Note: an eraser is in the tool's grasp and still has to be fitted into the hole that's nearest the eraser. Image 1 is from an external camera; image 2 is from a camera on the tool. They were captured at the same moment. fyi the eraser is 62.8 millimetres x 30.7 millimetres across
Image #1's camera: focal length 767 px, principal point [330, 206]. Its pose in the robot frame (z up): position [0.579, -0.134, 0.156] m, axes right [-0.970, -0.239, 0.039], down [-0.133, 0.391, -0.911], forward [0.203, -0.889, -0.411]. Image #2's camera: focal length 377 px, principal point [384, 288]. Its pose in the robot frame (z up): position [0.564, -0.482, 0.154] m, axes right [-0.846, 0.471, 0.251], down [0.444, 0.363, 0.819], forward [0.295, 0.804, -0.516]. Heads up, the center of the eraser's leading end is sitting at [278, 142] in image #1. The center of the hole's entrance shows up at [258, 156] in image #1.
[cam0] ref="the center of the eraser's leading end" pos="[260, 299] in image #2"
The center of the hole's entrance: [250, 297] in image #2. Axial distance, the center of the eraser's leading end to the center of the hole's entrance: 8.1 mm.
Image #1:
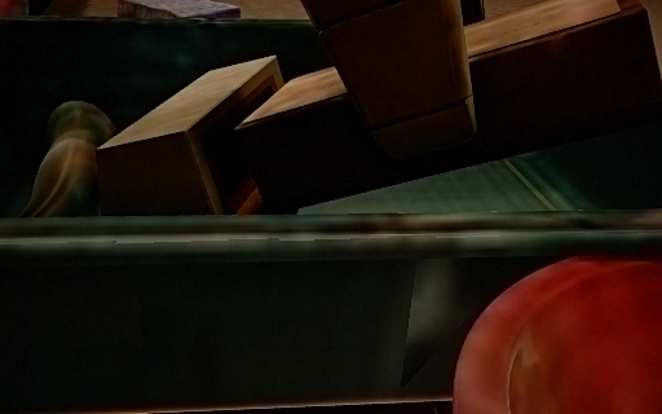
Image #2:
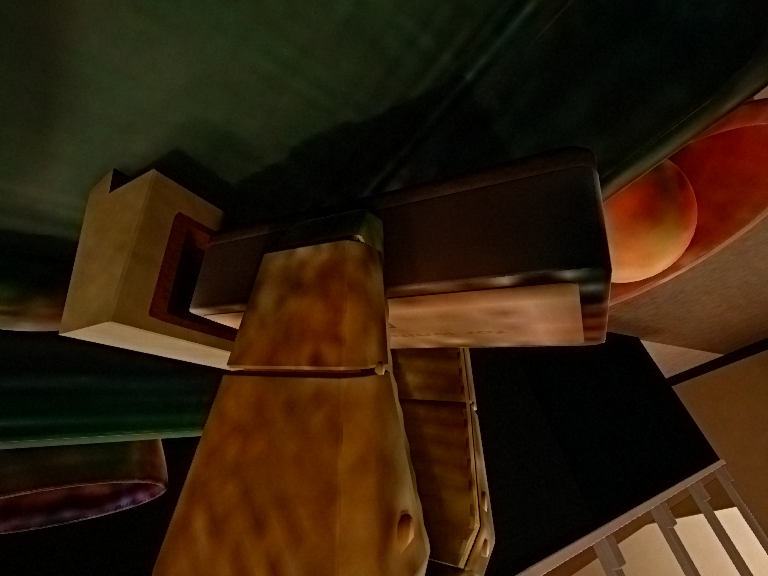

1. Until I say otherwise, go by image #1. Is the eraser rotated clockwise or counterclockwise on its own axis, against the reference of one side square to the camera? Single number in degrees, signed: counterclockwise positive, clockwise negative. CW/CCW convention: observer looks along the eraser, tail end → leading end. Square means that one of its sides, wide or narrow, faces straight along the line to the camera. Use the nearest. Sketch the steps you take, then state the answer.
Across its leading end, its midline runs from [262, 102] to [292, 180]
Square to the camera, that would run from [266, 101] to [289, 183]
So it's rolled about 13° counterclockwise
=> 13

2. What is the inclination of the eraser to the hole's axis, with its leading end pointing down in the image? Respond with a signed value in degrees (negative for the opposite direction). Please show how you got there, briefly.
Leading end at [278, 142]
50 mm back along its center line: [412, 104]
If it were straight, that would be at [416, 114]
The difference has a component of 9.8 px up in the image
At about 3.04 px/mm, that's 9.8 / 3.04 = 3.2 mm
Its tail end leans asin(3.2 / 50) = 4° that way, so its leading end points down in the image
=> 4

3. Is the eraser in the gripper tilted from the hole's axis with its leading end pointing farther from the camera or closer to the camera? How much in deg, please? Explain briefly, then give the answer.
If it were straight, the eraser would be seen about 70° from end-on
It's seen about 66° from end-on
Its tail end leans 70 - 66 = 4° closer to the camera, so its leading end points farther from the camera
=> 4 degrees farther

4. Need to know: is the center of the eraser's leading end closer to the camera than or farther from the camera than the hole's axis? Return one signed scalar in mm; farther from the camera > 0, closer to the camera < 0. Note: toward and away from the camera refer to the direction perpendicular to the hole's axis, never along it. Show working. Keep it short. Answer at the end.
Image #1: leading end at [278, 142], hole at [258, 156]
Image #2: leading end at [260, 299], hole at [250, 297]
Let g be the gap along the axis, d the offset away from image #1's camera, and s the offset downward in image #1
s ≈ -3.5 mm
In image #1 it looks 7.8 mm out along the axis: 0.93 g + 0.37 d = 7.8
In image #2 it looks 3.5 mm out along the axis: 0.69 g - 0.51 d + 0.52 s = 3.5
Solving: g = 8.2 mm, d = 0.6 mm
=> 0.6

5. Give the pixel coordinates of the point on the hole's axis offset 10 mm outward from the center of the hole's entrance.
[284, 151]

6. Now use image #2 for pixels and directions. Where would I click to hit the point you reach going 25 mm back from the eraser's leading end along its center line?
[308, 294]

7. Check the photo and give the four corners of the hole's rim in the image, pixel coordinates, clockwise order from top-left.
[188, 224], [306, 286], [299, 353], [166, 313]

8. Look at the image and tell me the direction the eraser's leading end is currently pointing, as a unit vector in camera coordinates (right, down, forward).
[-0.89, 0.09, 0.45]

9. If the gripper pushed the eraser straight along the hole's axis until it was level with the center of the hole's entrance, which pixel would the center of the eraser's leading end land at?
[246, 303]

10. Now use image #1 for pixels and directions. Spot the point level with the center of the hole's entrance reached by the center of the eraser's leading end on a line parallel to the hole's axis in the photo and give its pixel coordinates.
[256, 146]
